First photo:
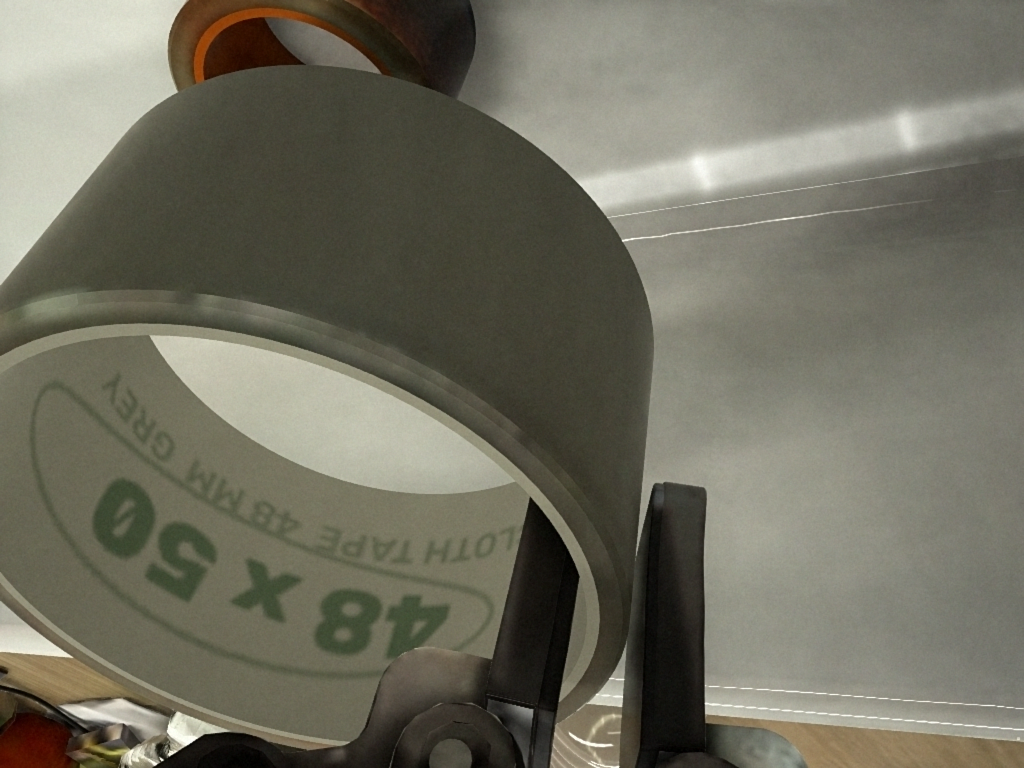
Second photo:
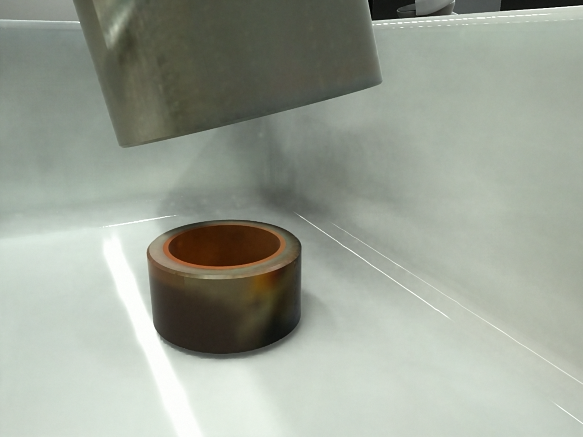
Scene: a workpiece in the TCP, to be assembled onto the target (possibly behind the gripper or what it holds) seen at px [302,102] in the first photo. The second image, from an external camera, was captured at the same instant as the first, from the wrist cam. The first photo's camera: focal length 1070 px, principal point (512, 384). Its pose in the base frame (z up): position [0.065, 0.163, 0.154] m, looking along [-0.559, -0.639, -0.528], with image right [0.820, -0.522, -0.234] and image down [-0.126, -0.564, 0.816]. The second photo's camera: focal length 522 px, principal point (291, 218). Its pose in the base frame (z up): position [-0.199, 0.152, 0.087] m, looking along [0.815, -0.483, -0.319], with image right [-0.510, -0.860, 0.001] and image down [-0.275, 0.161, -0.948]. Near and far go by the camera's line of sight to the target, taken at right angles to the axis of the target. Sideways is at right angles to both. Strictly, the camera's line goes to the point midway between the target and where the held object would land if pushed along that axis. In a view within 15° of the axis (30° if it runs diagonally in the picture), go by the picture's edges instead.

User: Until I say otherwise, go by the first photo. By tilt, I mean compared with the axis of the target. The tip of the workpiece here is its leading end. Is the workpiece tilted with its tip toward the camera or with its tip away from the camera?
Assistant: It's tilted 14.3° with its tip away from the camera.

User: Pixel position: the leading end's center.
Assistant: (370, 326)

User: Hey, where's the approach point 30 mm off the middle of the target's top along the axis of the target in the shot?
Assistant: (235, 234)

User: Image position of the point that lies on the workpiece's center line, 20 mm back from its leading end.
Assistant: (335, 417)

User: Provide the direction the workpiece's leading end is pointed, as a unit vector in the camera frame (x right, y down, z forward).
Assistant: [0.16, -0.68, 0.72]

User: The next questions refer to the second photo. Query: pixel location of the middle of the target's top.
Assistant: (224, 243)

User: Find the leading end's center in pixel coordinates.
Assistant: (253, 114)

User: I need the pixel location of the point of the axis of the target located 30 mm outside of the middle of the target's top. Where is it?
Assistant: (220, 147)

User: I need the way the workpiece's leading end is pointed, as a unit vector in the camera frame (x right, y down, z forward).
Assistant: [0.23, 0.94, 0.23]

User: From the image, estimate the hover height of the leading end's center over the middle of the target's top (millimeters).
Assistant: 37

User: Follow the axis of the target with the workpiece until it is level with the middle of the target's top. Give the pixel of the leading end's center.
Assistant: (255, 220)

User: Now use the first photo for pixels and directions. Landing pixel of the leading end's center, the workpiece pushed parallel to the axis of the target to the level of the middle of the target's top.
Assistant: (435, 157)

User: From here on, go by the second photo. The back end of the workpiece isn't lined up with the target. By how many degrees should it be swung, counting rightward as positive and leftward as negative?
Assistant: +13.0°

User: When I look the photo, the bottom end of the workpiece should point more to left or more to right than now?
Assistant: left
